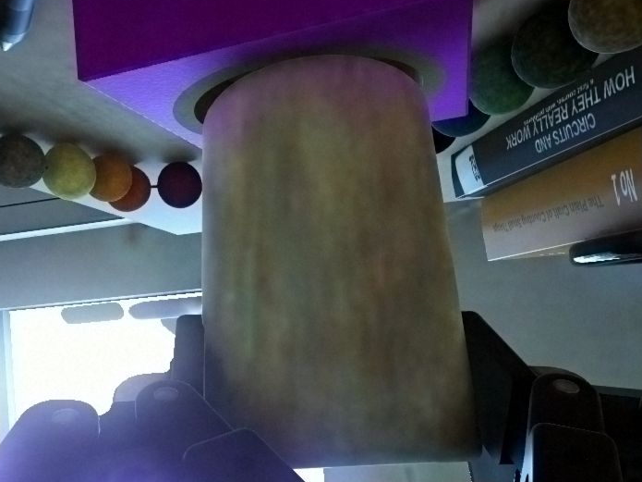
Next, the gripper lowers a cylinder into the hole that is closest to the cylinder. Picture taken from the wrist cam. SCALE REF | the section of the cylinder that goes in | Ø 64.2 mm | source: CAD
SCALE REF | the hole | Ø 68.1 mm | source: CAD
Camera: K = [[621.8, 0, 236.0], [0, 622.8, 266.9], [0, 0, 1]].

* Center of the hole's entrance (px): (306, 103)
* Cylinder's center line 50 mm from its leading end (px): (327, 290)
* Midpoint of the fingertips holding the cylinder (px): (320, 335)
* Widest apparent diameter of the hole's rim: 231 px
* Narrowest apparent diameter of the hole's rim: 76 px
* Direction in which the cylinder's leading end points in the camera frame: [-0.03, -0.94, 0.34]
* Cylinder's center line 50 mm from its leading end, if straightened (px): (330, 297)
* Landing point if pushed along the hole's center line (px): (310, 94)
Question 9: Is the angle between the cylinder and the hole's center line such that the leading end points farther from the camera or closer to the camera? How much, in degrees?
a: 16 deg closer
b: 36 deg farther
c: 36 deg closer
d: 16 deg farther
d
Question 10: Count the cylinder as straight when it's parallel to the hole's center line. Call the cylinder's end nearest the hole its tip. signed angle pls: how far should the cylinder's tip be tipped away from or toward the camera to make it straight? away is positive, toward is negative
-16°
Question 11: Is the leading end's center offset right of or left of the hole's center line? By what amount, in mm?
Right, 1.2 mm
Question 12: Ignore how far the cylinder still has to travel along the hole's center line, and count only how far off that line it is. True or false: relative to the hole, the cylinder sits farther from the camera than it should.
False
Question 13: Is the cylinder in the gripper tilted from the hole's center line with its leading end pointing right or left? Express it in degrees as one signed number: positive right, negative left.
1
